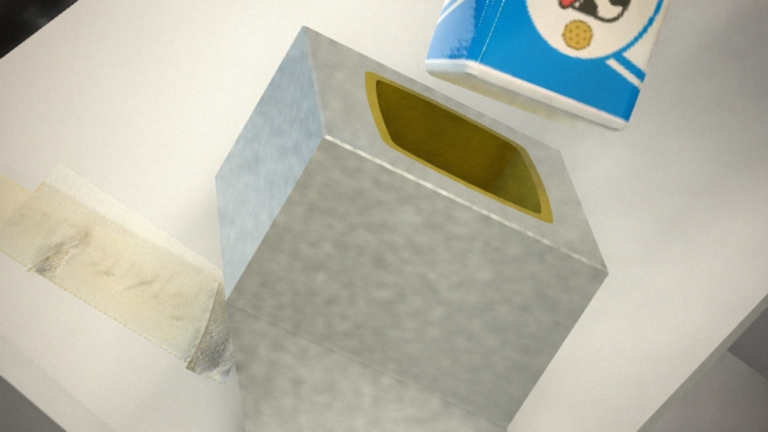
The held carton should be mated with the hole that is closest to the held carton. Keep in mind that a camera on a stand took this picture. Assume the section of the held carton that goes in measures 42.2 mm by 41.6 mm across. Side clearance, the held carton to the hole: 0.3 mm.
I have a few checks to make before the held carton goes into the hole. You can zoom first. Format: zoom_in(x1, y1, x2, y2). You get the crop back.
zoom_in(270, 0, 700, 430)
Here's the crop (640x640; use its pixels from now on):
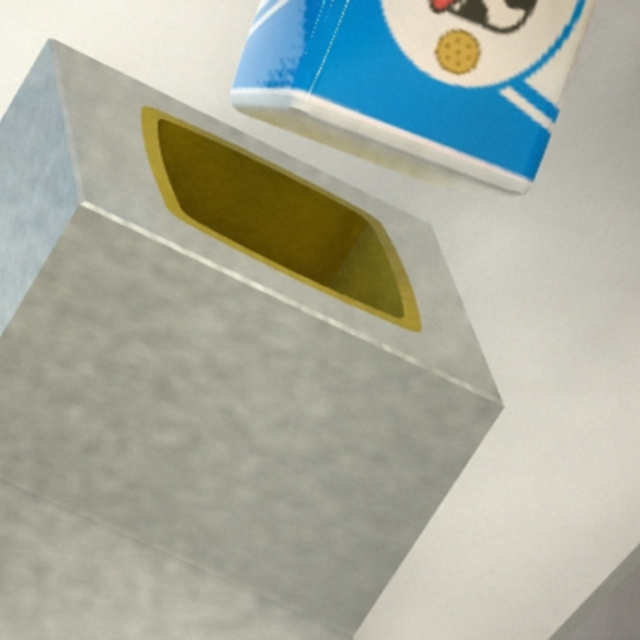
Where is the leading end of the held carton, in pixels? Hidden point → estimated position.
x=372, y=153
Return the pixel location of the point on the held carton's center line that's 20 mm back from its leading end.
x=416, y=28
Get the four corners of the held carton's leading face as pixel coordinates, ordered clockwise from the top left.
x=221, y=106, x=290, y=111, x=531, y=202, x=448, y=191
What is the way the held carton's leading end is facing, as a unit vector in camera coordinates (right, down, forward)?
[-0.33, 0.94, -0.01]
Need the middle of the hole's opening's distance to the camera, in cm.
55.9 cm
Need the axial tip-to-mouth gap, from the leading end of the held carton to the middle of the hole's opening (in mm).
22.8 mm
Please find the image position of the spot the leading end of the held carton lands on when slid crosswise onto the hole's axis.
x=352, y=98
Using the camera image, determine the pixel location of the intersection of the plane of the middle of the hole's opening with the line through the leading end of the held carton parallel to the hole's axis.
x=296, y=275
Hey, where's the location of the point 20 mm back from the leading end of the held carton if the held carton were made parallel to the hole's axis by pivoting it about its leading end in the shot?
x=441, y=43
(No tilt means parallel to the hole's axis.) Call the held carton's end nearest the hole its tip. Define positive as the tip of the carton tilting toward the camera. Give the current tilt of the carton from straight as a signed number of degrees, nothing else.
20
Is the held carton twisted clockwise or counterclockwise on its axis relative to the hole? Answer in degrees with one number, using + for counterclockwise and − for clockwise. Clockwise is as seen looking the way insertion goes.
-1
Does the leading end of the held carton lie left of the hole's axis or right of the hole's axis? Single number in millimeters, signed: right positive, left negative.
+7.1
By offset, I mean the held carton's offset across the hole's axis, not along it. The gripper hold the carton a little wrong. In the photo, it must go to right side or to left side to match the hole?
Left side
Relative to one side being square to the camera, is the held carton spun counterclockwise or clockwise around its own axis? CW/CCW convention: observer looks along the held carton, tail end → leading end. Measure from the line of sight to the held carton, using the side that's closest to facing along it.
counterclockwise
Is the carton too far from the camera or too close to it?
Too close to the camera, by 21.1 mm.
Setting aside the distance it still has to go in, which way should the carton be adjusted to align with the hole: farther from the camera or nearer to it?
Farther
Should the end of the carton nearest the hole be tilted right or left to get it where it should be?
left
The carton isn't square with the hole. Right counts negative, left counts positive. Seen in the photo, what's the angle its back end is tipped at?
12°
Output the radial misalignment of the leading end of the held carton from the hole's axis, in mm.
22.2 mm
